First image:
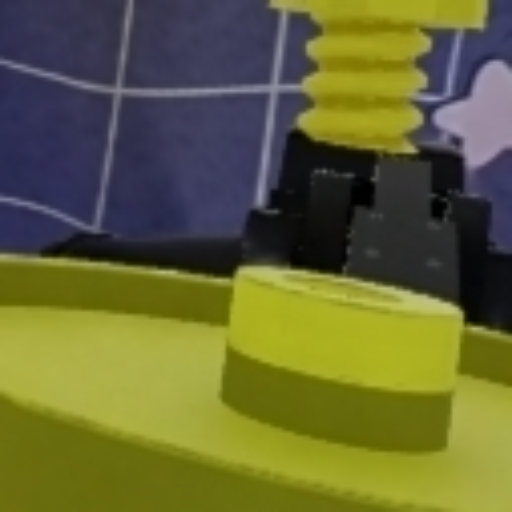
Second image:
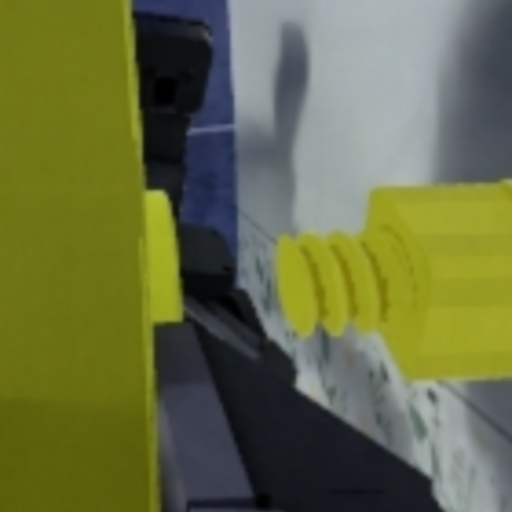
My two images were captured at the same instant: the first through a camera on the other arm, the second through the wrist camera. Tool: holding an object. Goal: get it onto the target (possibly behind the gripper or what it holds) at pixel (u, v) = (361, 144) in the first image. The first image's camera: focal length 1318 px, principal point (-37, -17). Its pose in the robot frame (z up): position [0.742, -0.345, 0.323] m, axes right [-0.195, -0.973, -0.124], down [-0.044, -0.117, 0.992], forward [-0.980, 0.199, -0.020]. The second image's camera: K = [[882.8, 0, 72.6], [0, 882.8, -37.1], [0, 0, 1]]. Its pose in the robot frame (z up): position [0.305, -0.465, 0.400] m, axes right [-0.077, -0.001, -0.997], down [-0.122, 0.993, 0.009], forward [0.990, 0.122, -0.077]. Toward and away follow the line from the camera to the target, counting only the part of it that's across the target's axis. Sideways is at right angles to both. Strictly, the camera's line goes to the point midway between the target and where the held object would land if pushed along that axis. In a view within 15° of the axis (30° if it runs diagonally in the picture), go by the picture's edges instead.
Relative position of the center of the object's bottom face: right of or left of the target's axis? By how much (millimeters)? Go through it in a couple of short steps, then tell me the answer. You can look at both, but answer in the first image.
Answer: Leading end at (347, 289), target at (361, 144)
Gap along the axis ≈ 27.4 mm
Pushed straight on, it lands at (364, 143)
Its miss has a component of 3.5 px right
Scale that way ≈ 5.59 px/mm
Offset = 3.5 / 5.59 = 0.6 mm
Answer: 0.6 mm right
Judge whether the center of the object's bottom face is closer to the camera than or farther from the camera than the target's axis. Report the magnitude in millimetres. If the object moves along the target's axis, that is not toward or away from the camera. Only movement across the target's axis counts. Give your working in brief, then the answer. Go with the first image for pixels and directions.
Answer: The first image: leading end at (347, 289), target at (361, 144)
The second image: leading end at (169, 288), target at (289, 282)
Let g be the gap along the axis, d the offset away from the first image's camera, and s the offset to the right in the first image
s ≈ 0.6 mm
In the first image it looks 27.2 mm out along the axis: 1.0 g - 0.06 d = 27.2
In the second image it looks 0.3 mm across the axis (down is positive): 0.37 d - 0.93 s = 0.3
Solving: g = 27.3 mm, d = 2.3 mm
Answer: 2.3 mm farther
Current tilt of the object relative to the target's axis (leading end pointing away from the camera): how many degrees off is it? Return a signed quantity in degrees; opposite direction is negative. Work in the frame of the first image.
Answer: 3
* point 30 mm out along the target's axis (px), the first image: (342, 304)
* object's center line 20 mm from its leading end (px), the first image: (333, 396)
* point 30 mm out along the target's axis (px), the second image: (155, 287)
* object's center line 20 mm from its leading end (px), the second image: (76, 291)
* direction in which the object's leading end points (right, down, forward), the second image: [1.00, -0.02, 0.02]
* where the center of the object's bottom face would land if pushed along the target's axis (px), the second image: (293, 284)
